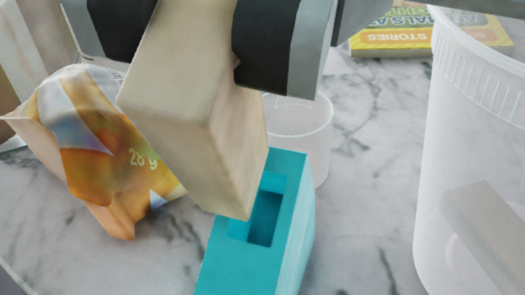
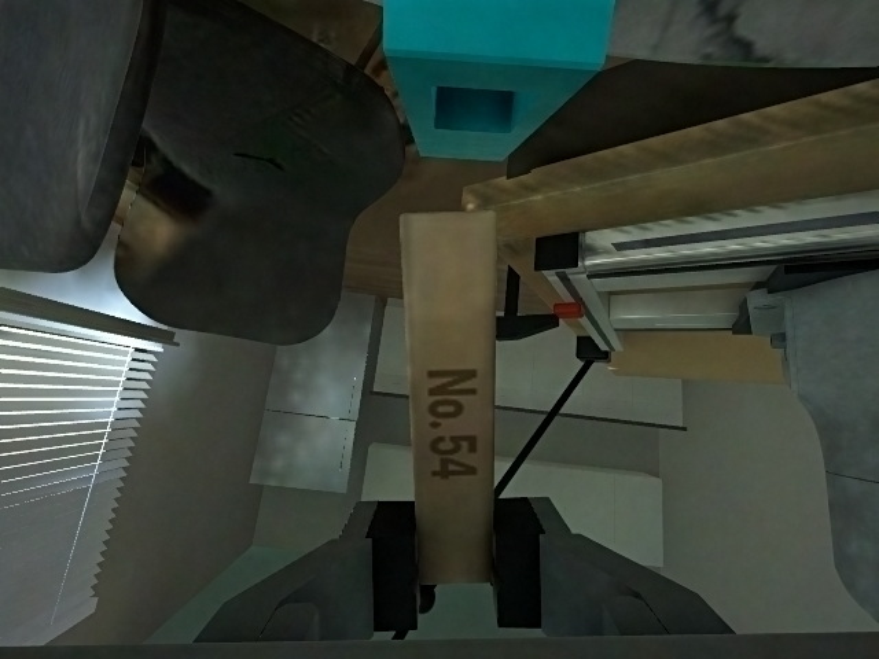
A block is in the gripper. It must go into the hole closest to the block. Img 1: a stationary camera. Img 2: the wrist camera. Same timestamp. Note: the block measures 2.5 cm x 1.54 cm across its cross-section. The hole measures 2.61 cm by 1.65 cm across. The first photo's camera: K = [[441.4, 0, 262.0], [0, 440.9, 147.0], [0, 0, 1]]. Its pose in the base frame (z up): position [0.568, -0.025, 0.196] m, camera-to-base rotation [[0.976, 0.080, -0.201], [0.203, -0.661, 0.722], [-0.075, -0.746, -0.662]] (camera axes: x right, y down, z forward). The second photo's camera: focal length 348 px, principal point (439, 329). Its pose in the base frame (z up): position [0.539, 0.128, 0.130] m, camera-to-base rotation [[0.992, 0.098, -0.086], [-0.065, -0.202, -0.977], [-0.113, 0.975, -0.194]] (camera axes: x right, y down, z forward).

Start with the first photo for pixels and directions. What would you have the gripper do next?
Swing the block's tail end 5.7° left, pivoting on its leading end. Move the block 4 mm right and 5 mm toward the bottom of the picture. Then guide it straight in.
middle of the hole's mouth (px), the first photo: (256, 205)
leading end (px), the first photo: (236, 179)
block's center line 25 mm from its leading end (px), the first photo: (225, 151)
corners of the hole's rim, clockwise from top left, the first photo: (244, 166), (288, 175), (270, 248), (224, 237)
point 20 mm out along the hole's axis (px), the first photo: (245, 192)
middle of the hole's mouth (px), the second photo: (477, 114)
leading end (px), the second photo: (446, 216)
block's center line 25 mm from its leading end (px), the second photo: (449, 343)
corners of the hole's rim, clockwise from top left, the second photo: (430, 85), (542, 93), (509, 133), (434, 128)
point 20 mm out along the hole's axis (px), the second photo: (468, 228)
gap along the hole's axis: 18 mm
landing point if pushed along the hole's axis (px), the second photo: (453, 106)
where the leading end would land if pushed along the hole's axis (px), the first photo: (247, 192)

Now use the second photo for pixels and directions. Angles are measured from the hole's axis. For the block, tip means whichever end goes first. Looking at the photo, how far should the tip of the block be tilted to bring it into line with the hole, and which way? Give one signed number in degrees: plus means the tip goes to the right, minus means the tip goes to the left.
5.2°

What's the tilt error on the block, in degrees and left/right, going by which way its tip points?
5.2° left

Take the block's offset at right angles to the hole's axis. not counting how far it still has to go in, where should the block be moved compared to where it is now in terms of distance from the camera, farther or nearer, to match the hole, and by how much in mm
farther, 4 mm

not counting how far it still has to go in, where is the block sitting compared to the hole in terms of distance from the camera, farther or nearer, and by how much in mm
nearer, 4 mm

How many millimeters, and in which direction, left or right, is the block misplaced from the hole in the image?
4 mm, left
